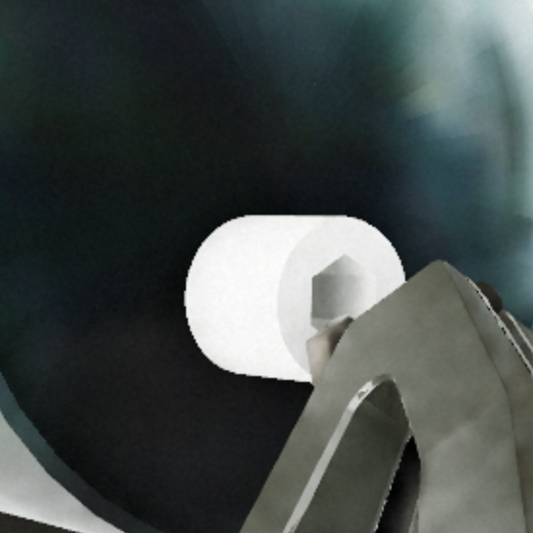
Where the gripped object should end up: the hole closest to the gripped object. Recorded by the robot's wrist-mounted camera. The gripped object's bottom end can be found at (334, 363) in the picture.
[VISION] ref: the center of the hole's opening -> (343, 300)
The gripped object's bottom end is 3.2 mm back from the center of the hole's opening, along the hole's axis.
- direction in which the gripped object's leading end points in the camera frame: [-0.69, 0.34, 0.64]
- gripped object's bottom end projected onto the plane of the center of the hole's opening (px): (316, 361)
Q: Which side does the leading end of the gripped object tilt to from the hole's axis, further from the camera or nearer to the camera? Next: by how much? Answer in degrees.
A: 0.4° nearer
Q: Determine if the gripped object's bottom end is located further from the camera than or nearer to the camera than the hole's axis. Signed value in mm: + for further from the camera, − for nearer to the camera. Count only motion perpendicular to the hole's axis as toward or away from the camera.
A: -3
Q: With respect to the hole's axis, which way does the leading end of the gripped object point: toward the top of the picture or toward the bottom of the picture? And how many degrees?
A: 17.9° down
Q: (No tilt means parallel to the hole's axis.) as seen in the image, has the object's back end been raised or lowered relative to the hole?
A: it's been raised.
